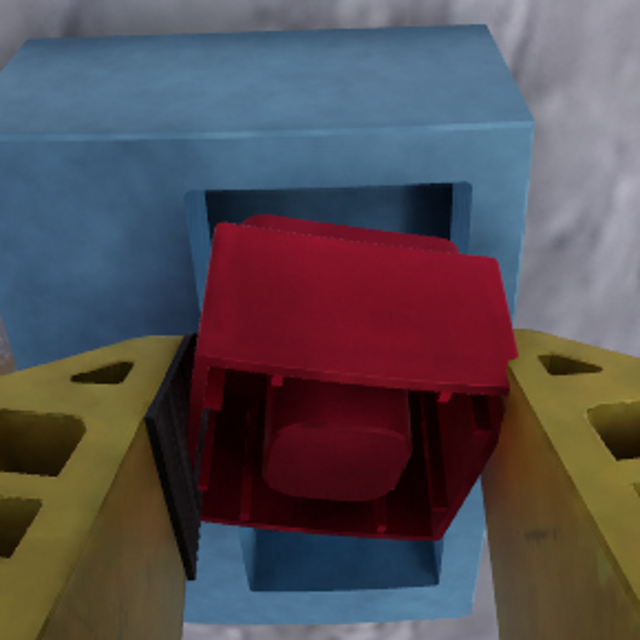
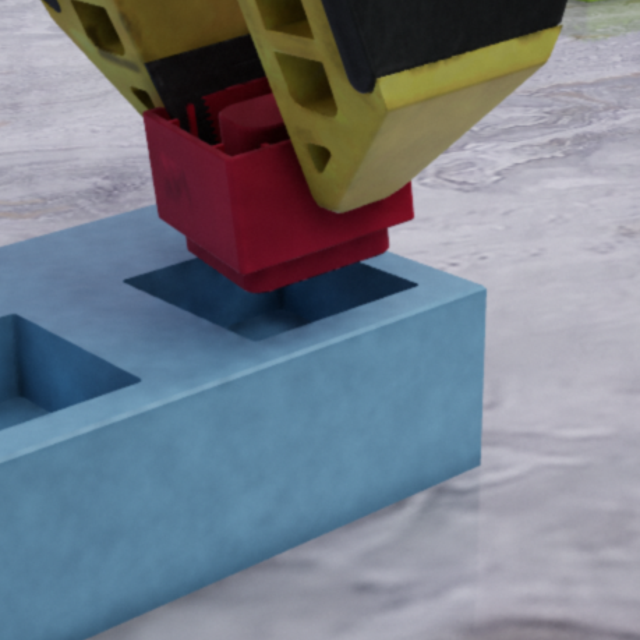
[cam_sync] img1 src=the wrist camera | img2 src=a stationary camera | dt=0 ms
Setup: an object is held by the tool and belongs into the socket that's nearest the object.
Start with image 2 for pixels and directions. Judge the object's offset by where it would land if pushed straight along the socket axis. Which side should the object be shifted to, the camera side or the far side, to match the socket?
The camera side, 2 mm.

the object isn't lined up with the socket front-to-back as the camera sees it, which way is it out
back, away from the camera

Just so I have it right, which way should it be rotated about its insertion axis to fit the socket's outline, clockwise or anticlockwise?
Anticlockwise

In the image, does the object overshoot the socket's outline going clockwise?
Yes.

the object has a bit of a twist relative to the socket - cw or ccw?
cw

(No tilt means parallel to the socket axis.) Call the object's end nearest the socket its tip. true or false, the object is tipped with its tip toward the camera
false

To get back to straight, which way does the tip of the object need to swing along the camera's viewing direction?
Toward the camera

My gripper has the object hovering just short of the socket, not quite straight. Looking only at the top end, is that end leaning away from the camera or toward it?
Toward the camera.

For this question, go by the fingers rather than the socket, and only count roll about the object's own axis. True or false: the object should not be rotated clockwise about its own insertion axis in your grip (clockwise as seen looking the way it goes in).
True

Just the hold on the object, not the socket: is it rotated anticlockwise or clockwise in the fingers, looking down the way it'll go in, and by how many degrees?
Clockwise, 10.6°

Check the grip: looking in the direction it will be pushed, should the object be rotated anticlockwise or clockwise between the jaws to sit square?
It should be rotated anticlockwise between the jaws.

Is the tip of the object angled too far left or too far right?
Too far right

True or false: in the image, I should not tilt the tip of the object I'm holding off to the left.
False

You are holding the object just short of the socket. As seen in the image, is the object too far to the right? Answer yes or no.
Yes

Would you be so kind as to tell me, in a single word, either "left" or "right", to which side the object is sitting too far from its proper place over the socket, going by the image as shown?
right
